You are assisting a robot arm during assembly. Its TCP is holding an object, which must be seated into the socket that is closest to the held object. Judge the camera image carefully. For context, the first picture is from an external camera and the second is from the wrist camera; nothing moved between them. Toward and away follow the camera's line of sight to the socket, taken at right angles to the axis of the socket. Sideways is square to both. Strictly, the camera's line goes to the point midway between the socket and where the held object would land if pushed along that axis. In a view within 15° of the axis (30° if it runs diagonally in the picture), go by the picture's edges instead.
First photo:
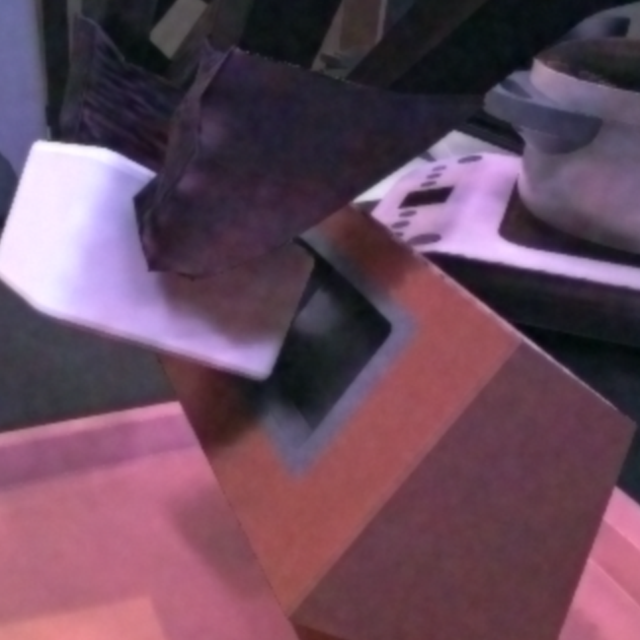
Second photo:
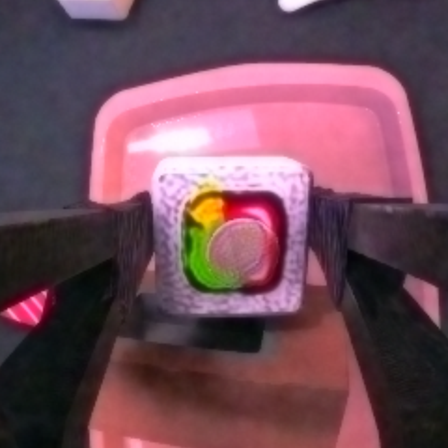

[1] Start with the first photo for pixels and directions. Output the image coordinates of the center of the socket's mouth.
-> (297, 333)
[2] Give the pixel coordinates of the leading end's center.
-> (247, 301)
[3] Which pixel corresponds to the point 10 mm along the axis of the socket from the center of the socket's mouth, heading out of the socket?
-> (251, 306)
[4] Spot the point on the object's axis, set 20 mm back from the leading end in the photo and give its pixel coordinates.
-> (142, 259)
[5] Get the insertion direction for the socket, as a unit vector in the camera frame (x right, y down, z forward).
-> [0.75, 0.36, 0.56]
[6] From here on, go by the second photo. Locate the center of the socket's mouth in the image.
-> (193, 320)
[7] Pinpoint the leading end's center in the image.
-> (228, 302)
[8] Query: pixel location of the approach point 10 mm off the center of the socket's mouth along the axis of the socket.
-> (192, 289)
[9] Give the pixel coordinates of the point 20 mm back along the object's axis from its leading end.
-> (229, 230)
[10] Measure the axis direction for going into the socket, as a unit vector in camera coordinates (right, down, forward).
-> [0.03, 0.91, 0.41]
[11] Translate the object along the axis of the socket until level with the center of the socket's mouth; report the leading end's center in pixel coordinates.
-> (227, 321)
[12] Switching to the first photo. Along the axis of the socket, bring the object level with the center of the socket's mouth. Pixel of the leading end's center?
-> (273, 316)
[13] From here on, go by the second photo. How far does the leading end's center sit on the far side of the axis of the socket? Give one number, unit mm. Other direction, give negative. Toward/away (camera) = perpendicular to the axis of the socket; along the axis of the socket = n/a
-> -0.5
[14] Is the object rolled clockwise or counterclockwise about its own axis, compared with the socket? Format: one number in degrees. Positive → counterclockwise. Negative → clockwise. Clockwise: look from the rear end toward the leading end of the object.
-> 15
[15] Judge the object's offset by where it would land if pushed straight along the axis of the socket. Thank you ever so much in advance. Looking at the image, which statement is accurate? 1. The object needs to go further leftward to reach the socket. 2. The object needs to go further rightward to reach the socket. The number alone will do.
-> 1
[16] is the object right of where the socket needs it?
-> yes
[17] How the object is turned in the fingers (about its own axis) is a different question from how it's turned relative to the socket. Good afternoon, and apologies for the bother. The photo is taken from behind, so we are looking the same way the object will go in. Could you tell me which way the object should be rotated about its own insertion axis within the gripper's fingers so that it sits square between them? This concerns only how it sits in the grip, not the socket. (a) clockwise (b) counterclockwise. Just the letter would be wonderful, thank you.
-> a
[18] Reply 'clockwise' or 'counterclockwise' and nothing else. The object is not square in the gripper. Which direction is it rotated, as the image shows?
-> counterclockwise
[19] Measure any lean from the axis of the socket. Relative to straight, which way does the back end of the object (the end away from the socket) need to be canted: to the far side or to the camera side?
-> Camera side
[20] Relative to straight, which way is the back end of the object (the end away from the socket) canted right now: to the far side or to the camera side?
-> Far side
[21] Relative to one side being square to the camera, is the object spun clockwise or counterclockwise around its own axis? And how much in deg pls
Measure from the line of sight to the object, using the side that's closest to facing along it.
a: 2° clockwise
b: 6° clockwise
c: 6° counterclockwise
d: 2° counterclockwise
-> c
